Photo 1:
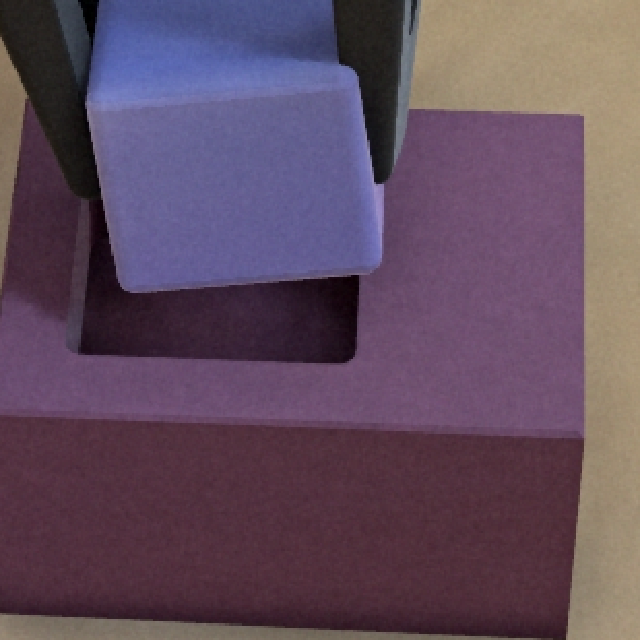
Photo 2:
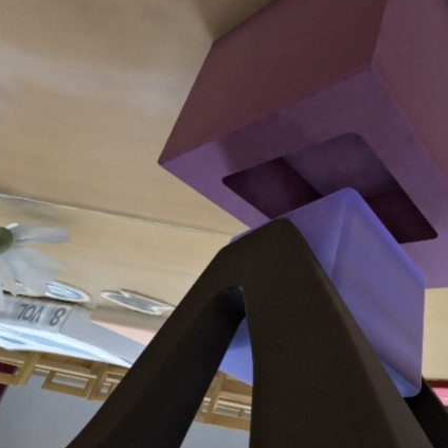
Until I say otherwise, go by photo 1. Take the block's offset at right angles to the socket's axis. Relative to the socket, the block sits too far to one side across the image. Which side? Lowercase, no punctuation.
right

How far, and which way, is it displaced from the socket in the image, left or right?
4.2 mm right

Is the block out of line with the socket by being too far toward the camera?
Yes

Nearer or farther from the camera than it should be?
nearer

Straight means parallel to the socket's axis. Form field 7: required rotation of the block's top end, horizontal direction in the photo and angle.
Right, 7.5°

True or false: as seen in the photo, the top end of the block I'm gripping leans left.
True

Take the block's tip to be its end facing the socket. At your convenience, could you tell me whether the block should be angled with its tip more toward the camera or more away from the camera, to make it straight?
Away

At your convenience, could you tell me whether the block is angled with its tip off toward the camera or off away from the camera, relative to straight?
Toward

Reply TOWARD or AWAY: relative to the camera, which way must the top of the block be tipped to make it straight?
TOWARD
